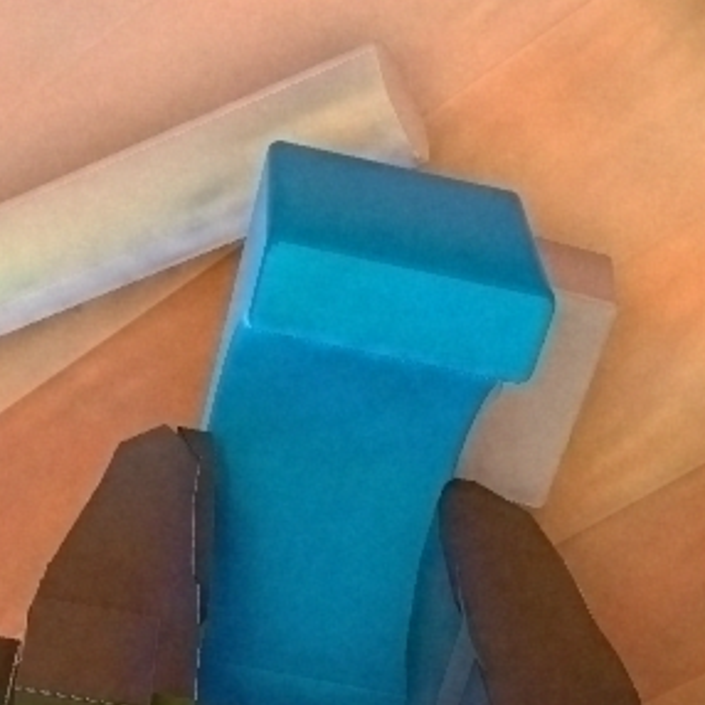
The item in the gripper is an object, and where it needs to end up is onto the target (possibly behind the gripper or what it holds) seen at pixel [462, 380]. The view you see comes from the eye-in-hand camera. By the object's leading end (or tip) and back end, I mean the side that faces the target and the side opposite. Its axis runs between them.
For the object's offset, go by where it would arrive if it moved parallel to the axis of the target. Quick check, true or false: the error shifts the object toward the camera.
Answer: False
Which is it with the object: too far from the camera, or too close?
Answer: Too far from the camera, 2.4 mm.
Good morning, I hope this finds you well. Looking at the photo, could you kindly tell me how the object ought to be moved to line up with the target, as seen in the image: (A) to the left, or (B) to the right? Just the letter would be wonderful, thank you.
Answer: B
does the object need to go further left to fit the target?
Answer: no
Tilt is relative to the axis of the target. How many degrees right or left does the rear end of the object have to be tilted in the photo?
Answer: 7° left.
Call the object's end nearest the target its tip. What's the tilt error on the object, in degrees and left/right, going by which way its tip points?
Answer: 7° left
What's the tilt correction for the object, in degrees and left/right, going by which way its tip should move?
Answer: 7° right
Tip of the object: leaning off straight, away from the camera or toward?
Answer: Away
